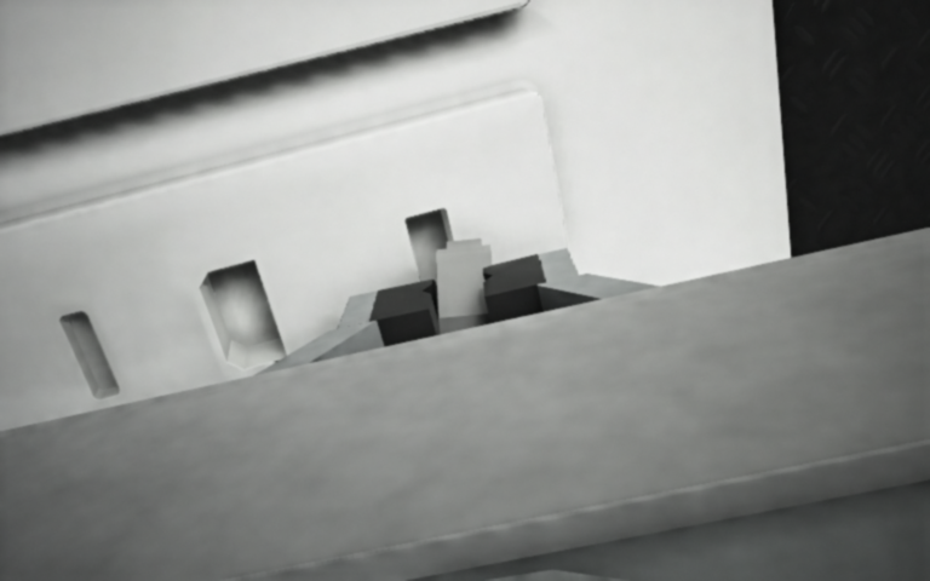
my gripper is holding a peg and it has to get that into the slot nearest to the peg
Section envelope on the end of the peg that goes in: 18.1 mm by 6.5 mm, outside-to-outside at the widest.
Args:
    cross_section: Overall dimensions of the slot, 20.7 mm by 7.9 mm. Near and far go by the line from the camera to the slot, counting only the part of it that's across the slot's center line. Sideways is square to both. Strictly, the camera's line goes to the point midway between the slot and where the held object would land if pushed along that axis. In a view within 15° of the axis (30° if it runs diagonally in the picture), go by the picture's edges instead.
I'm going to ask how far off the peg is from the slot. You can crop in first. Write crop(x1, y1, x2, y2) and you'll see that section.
crop(340, 190, 600, 450)
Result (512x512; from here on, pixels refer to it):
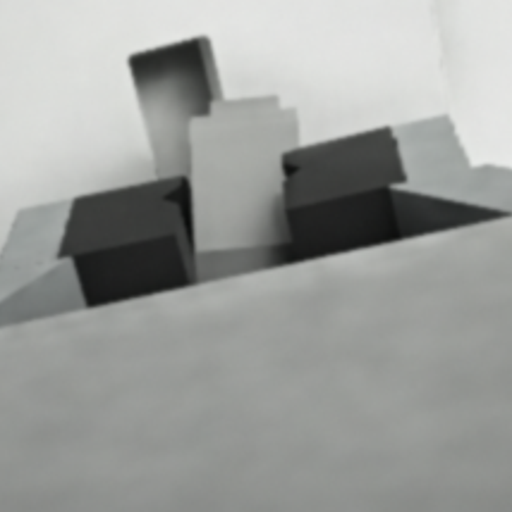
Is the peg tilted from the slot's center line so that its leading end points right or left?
Right
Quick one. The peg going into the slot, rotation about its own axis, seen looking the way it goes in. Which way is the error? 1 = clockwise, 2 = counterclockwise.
1
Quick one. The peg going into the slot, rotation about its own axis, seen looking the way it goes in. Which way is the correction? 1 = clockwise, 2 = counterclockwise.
2
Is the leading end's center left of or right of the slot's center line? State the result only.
Right
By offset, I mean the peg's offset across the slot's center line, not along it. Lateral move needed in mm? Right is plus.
-3.1 mm
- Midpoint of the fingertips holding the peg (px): (255, 236)
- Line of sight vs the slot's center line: 20.2°
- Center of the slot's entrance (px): (193, 147)
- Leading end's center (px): (254, 189)
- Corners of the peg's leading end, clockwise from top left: (209, 101), (279, 94), (296, 273), (229, 279)
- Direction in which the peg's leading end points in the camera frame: [0.00, -0.35, 0.94]
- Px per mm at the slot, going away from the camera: 9.9
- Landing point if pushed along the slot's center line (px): (247, 177)
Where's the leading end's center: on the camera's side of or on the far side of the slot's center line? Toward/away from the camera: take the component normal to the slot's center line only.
Far side
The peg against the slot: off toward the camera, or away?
away
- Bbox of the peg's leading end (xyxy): [209, 94, 296, 279]
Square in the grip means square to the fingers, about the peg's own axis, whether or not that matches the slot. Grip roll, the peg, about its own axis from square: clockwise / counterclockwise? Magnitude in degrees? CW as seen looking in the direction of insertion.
7.7° clockwise
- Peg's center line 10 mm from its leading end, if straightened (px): (275, 226)
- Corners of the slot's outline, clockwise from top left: (126, 56), (208, 34), (255, 233), (177, 255)
